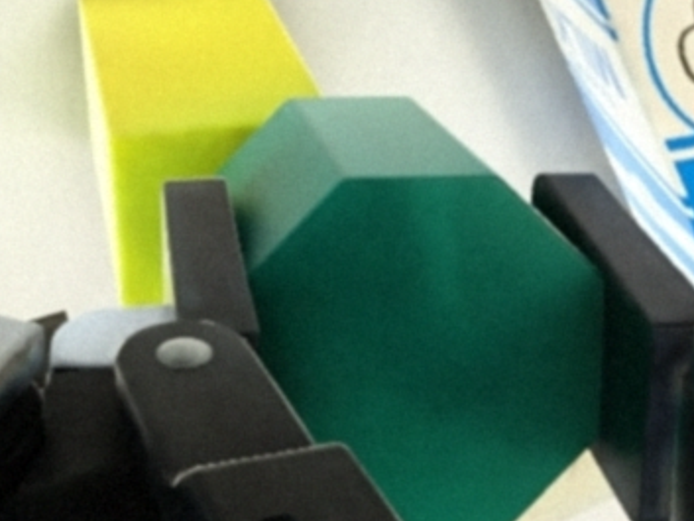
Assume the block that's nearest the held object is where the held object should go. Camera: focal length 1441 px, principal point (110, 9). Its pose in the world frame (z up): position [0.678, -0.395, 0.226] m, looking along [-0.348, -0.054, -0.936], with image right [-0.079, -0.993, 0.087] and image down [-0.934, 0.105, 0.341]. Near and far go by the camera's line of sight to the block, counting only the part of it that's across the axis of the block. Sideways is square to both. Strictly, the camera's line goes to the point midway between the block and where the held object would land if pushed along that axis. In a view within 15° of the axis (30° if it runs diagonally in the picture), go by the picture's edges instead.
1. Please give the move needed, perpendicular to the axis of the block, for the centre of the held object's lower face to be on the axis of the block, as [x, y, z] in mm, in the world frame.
[-1.0, 14.1, 0.0]
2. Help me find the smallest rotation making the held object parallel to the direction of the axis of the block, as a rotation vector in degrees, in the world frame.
[3, -12, 0]
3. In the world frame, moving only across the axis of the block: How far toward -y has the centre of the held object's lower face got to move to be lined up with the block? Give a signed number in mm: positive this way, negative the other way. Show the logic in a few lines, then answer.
Move to the right ≈ -13.7 mm, along [0.30, -0.95, 0.00]
Move further from the camera ≈ -3.4 mm, along [-0.95, -0.30, 0.00]
y: -13.7 × -0.95 + -3.4 × -0.3 = 14.0 mm
Answer: -14.0
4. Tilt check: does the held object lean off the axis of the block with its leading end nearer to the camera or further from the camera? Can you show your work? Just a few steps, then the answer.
If it were straight, the held object would be seen about 32° from end-on
It's seen about 20° from end-on
Its rear end leans 32 - 20 = 12° nearer to the camera, so its leading end points further from the camera
Answer: Further
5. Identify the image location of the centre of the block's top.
(229, 228)
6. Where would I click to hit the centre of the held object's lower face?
(350, 243)
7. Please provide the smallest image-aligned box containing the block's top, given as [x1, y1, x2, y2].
[106, 114, 343, 337]
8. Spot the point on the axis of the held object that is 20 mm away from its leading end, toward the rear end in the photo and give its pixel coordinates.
(383, 296)
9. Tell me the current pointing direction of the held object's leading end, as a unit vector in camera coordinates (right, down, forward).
[-0.02, -0.14, 0.99]
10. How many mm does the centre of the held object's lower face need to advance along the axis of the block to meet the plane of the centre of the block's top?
8.8 mm
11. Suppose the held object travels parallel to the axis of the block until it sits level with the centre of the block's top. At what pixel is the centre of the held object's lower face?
(334, 210)
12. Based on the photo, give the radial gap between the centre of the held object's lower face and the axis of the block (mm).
14.1
